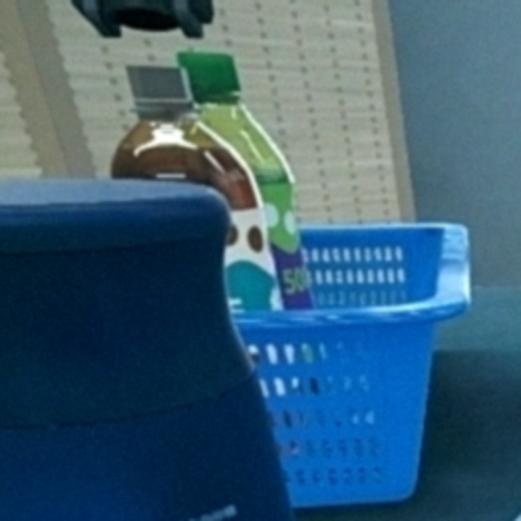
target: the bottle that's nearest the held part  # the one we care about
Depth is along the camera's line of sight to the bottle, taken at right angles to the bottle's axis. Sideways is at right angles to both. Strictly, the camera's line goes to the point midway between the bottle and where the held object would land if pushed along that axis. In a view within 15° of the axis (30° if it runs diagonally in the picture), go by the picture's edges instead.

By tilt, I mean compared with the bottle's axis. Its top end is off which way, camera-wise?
Away from the camera.
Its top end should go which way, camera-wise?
Toward the camera.
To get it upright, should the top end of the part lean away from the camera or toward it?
toward
